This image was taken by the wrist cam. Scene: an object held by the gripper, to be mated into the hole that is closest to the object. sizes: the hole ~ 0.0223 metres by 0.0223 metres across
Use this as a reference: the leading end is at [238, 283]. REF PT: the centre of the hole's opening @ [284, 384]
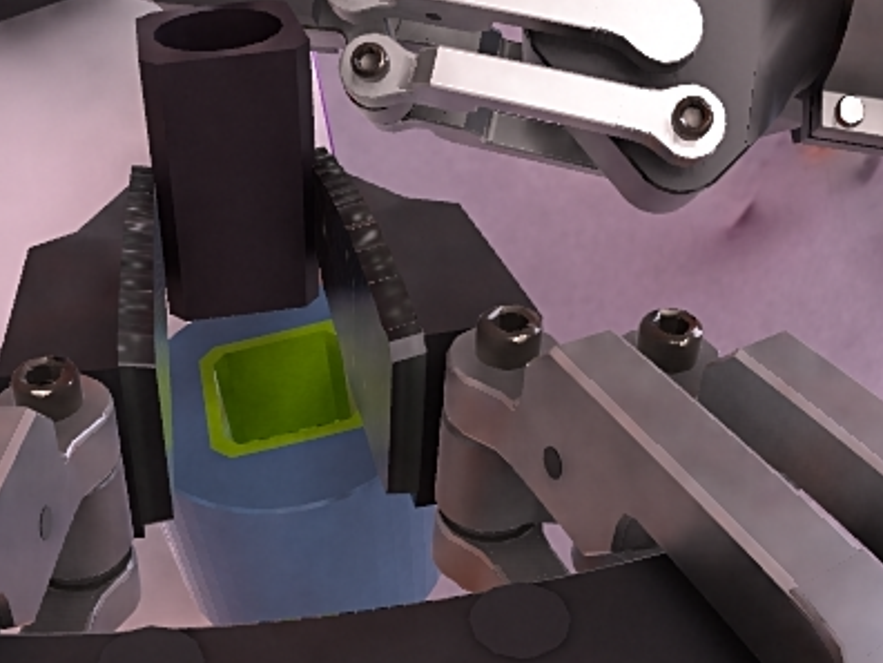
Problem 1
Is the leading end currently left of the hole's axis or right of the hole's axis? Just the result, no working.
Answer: left

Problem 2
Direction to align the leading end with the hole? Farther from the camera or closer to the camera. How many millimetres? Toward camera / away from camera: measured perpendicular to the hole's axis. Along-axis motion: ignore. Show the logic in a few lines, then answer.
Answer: Leading end at [238, 283], hole at [284, 384]
Gap along the axis ≈ 25.8 mm
Pushed straight in, it lands at [267, 406]
Its miss has a component of 17.6 px closer to the camera
Scale that way ≈ 4.22 px/mm
Offset = 17.6 / 4.22 = 4.2 mm
Answer: farther, 4.2 mm

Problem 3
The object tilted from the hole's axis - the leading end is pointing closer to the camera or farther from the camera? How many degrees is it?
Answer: closer, 3°

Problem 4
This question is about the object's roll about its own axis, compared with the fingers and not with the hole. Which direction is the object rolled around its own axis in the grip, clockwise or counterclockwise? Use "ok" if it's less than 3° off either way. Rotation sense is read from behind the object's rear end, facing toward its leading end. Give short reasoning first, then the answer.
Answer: Across its leading end, its midline runs from [171, 291] to [305, 275]
Square in the fingers, that would run from [171, 290] to [305, 276]
So it's rolled about 1° counterclockwise
Answer: ok

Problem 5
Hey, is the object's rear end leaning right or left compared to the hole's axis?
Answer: right

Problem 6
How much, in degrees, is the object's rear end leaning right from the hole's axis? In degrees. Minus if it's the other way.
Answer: 8

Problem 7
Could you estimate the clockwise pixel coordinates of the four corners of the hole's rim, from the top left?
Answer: [211, 356], [335, 326], [365, 414], [225, 447]

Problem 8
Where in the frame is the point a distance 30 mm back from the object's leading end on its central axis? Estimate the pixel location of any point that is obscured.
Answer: [223, 92]

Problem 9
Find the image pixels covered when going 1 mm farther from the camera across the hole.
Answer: 4.1

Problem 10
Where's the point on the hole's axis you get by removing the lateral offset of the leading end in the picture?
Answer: [258, 262]

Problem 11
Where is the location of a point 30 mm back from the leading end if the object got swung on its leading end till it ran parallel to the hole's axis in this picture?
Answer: [194, 102]
